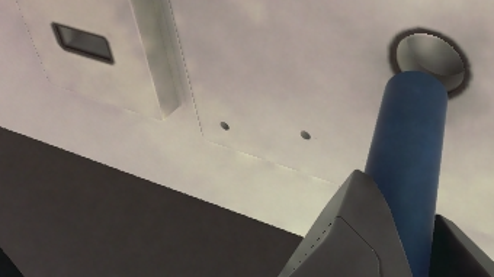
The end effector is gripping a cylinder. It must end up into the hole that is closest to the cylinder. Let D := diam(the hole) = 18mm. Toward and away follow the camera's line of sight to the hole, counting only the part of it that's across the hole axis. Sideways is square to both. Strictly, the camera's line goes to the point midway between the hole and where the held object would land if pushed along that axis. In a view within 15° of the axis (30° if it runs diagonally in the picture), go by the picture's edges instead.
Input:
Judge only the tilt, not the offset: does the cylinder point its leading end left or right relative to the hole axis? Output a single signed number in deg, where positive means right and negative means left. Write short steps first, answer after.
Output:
Leading end at [416, 94]
30 mm back along its center line: [396, 201]
If it were straight, that would be at [360, 188]
The difference has a component of 37.9 px right
At about 5.09 px/mm, that's 37.9 / 5.09 = 7.4 mm
Its back end leans asin(7.4 / 30) = 14° that way, so its leading end points left
So: -14
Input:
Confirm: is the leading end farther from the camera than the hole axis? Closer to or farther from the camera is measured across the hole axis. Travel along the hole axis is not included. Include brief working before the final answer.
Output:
Leading end at [416, 94], hole at [428, 65]
Gap along the axis ≈ 6.1 mm
Pushed straight in, it lands at [425, 79]
Its miss has a component of 13.4 px farther from the camera
Scale that way ≈ 2.99 px/mm
Offset = 13.4 / 2.99 = 4.5 mm
So: Yes
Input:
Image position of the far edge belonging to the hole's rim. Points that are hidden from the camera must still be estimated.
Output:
[415, 88]
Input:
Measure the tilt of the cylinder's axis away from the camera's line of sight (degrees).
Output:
45
